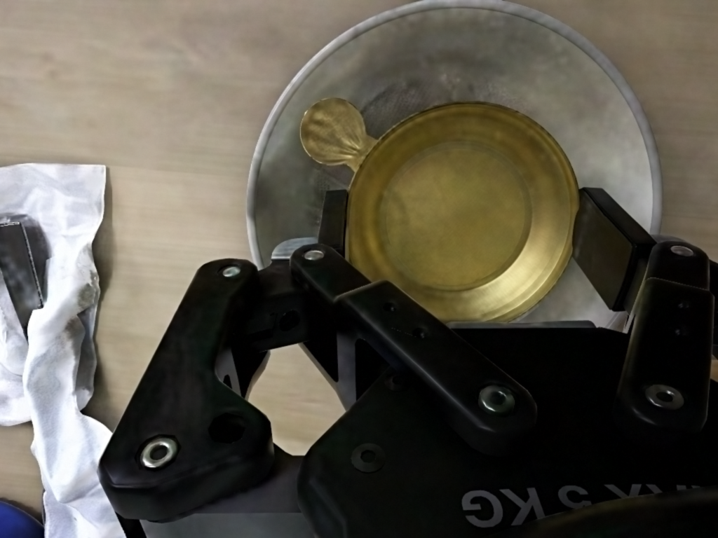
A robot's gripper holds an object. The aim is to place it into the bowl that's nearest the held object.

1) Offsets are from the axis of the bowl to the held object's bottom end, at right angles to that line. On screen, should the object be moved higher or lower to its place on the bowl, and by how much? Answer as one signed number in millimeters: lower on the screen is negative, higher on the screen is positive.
-1.6 mm
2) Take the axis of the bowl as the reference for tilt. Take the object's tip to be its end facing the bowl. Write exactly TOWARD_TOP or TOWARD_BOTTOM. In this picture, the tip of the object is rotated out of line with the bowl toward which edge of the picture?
TOWARD_TOP
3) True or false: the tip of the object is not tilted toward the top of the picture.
False
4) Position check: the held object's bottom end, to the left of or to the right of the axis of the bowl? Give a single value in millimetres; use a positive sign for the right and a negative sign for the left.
1.2
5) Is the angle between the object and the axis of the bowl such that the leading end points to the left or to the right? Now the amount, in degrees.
Left, 4 degrees
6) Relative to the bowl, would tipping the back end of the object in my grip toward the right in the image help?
No
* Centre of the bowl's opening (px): [449, 221]
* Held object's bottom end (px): [455, 219]
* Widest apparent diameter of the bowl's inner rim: 402 px
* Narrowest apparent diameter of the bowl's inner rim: 388 px
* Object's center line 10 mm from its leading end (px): [461, 225]
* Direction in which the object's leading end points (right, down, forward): [0.00, -0.29, 0.96]
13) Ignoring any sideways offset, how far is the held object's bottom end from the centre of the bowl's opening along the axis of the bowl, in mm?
Hard to tell from nearly end-on: probably 0 to 13 mm. A side view would settle it.
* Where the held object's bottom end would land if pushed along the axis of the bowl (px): [453, 217]
